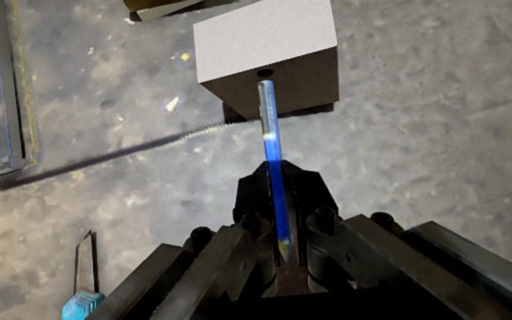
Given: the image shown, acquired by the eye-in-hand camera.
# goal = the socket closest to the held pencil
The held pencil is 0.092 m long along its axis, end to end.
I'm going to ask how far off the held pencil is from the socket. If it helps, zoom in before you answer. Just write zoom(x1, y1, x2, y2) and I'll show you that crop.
zoom(200, 30, 310, 140)
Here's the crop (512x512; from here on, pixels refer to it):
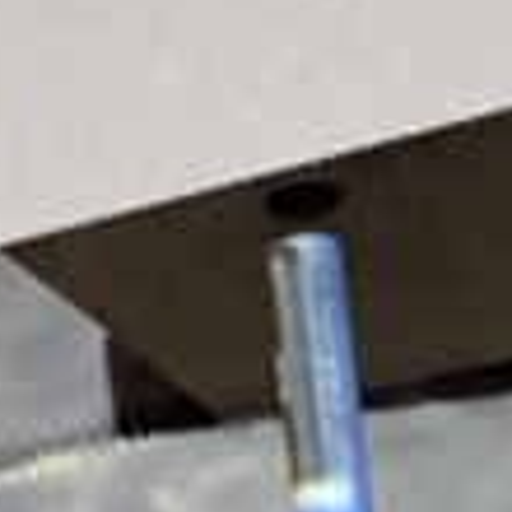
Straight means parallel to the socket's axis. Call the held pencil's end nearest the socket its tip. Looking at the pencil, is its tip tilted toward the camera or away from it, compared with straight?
toward
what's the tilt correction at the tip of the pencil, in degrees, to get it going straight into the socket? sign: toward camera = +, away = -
-9°
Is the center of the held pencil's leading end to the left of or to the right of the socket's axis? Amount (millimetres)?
left, 1 mm
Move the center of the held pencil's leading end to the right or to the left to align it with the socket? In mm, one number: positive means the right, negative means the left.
1
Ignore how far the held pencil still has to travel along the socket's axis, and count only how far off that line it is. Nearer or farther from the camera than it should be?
nearer
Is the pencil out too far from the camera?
No
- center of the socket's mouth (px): (303, 201)
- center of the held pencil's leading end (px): (301, 246)
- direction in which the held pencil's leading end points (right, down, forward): [-0.12, -0.99, 0.00]
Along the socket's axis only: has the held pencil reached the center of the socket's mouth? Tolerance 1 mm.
no
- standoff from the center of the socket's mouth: 7 mm
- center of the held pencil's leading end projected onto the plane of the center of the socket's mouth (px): (294, 187)
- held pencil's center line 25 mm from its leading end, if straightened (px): (328, 467)
